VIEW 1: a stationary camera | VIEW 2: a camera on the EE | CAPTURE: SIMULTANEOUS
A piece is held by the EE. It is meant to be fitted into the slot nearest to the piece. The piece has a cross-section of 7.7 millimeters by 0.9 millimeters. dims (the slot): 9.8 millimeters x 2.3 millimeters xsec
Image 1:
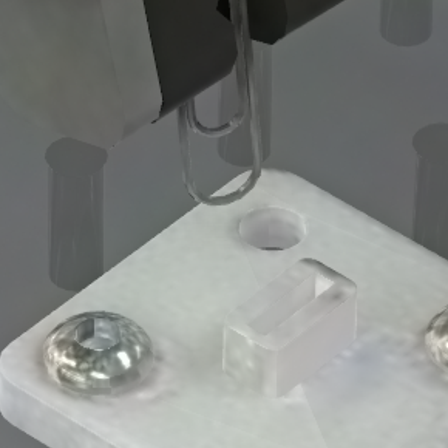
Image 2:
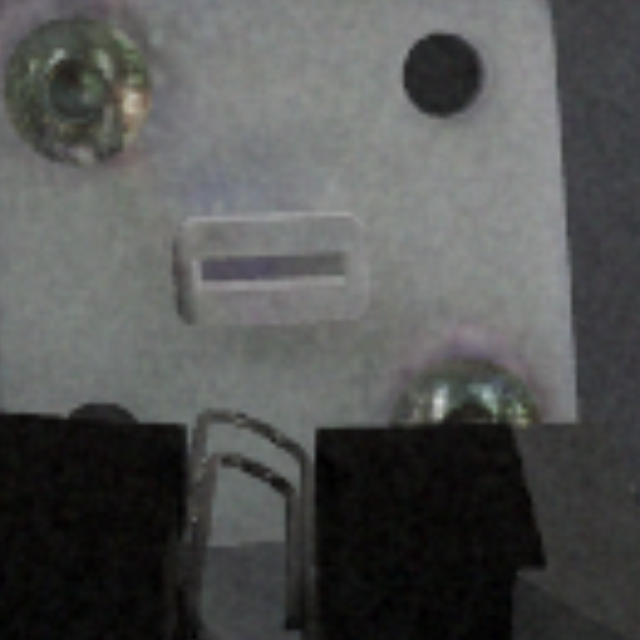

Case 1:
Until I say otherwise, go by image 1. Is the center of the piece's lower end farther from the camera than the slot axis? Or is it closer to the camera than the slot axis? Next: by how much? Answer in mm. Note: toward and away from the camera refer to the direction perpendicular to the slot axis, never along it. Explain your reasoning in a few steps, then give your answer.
Leading end at [226, 204], slot at [290, 302]
Gap along the axis ≈ 5.9 mm
Pushed straight in, it lands at [225, 252]
Its miss has a component of 48.5 px farther from the camera
Scale that way ≈ 7.2 px/mm
Offset = 48.5 / 7.2 = 6.7 mm
=> farther, 6.7 mm

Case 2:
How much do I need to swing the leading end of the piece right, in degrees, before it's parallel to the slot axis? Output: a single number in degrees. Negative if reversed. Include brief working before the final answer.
Leading end at [226, 204]
10 mm back along its center line: [217, 114]
If it were straight, that would be at [227, 120]
The difference has a component of 10.1 px left
At about 11.03 px/mm, that's 10.1 / 11.03 = 0.9 mm
Its back end leans asin(0.9 / 10) = 5° that way, so its leading end points right
=> -5

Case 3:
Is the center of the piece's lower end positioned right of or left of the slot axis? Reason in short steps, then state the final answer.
Leading end at [226, 204], slot at [290, 302]
Gap along the axis ≈ 5.9 mm
Pushed straight in, it lands at [225, 252]
Its miss has a component of 66.7 px left
Scale that way ≈ 10.9 px/mm
Offset = 66.7 / 10.9 = 6.1 mm
=> left

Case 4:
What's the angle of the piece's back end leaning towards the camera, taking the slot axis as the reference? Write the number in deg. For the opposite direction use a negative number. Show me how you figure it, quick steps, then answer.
If it were straight, the piece would be seen about 49° from end-on
It's seen about 55° from end-on
Its back end leans 55 - 49 = 6° farther from the camera, so its leading end points closer to the camera
=> -6

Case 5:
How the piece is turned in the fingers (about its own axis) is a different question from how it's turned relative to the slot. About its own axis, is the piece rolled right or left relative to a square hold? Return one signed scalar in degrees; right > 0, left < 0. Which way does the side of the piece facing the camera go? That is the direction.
-25

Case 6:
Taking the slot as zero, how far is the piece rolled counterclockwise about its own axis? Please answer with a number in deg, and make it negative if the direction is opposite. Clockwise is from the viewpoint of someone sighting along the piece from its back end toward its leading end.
-30

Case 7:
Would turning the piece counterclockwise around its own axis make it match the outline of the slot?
yes
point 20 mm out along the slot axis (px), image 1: [295, 135]
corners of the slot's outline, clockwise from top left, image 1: [246, 323], [315, 271], [334, 282], [265, 334]
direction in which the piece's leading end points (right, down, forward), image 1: [0.09, 0.79, 0.60]
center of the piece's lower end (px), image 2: [257, 424]
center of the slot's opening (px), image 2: [270, 272]
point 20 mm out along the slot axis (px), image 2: [265, 311]
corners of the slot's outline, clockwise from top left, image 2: [194, 258], [345, 251], [347, 285], [196, 293]
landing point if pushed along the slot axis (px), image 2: [258, 407]

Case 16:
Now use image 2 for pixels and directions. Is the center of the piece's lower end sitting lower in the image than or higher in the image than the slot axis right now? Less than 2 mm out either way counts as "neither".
lower
